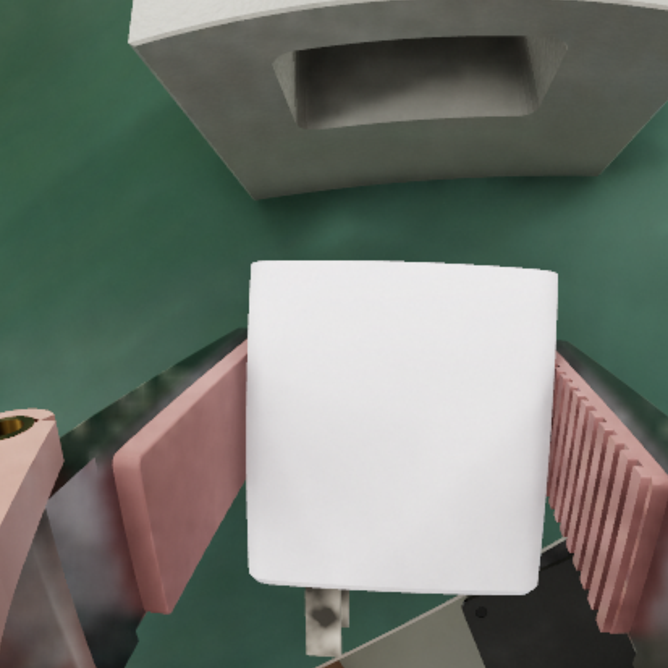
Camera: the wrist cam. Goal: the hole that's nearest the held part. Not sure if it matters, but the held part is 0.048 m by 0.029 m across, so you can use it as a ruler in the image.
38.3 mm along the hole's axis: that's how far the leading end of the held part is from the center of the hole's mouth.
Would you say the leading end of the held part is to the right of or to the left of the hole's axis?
left
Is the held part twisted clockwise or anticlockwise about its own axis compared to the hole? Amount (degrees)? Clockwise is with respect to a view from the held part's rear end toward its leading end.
1° anticlockwise
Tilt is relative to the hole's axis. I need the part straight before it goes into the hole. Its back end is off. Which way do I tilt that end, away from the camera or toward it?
Toward the camera.
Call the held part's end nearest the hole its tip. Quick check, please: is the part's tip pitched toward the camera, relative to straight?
Yes
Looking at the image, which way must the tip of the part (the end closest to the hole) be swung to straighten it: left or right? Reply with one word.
left
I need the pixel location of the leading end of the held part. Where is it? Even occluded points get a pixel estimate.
[405, 276]
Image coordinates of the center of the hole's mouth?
[420, 83]
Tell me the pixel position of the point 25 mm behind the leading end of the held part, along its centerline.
[399, 421]
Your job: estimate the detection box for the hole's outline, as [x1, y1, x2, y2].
[268, 38, 573, 132]
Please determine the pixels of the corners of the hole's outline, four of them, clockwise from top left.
[268, 55], [573, 38], [535, 116], [299, 132]
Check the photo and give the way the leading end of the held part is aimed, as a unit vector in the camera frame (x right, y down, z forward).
[0.04, -0.99, -0.15]
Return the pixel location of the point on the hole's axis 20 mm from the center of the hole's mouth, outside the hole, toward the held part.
[431, 177]
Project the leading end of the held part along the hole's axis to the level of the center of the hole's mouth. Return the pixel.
[387, 85]
